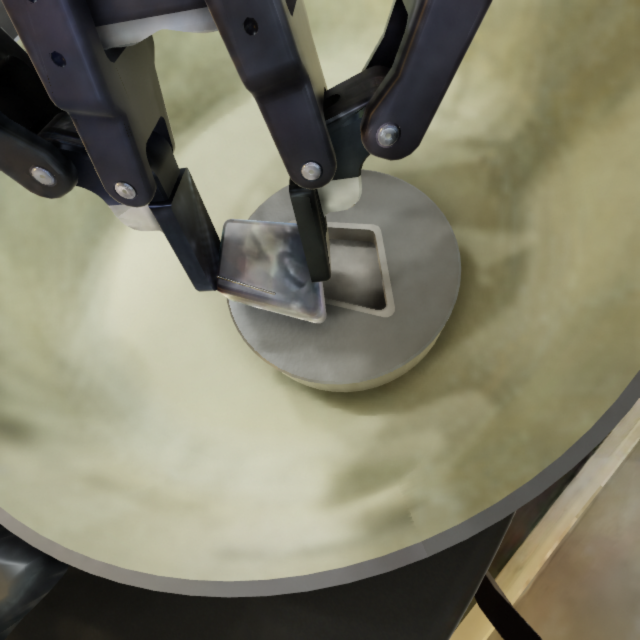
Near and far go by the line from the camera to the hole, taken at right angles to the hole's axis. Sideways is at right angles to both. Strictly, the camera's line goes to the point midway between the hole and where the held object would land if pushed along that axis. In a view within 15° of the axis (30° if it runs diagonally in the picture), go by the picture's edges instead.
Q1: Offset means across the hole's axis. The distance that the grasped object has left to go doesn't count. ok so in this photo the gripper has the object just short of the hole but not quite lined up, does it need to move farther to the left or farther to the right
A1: farther to the right
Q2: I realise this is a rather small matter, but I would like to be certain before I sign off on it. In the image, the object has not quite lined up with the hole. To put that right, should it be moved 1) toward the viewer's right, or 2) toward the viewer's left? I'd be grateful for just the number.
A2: 1
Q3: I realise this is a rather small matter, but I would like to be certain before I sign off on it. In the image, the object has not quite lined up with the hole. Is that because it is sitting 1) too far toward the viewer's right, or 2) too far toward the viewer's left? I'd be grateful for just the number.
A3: 2
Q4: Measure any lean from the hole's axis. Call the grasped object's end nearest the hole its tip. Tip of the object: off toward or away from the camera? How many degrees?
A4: Away, 4°
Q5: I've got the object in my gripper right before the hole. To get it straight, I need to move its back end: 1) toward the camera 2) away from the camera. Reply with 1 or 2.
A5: 2
